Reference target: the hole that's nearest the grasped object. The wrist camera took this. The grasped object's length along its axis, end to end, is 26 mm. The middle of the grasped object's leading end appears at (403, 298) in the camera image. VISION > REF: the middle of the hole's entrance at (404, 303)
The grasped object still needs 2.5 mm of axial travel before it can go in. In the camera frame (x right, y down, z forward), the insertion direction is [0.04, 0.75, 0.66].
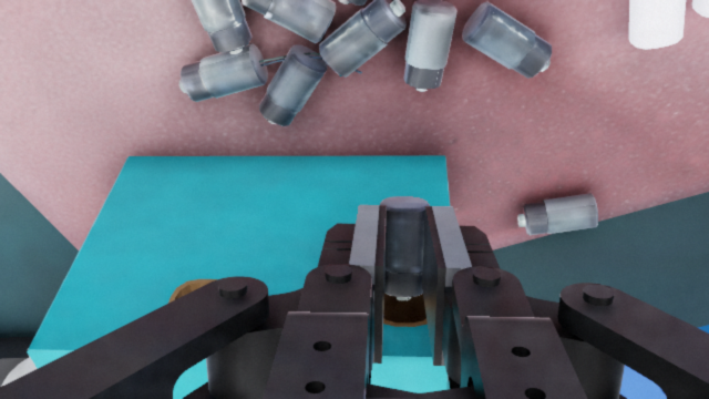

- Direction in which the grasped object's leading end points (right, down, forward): [0.01, 0.94, 0.33]
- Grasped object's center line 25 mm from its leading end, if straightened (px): (403, 228)
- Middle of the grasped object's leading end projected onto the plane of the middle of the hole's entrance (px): (403, 304)

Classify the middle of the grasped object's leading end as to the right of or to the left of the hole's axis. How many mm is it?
0 mm

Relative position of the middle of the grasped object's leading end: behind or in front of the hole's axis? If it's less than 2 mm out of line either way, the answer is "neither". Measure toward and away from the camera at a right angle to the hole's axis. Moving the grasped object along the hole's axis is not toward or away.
neither

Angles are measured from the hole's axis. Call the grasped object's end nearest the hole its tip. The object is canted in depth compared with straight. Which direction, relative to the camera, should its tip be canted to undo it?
Away from the camera

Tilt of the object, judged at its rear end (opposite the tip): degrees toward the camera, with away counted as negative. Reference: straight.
-22°
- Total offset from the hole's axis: 1 mm
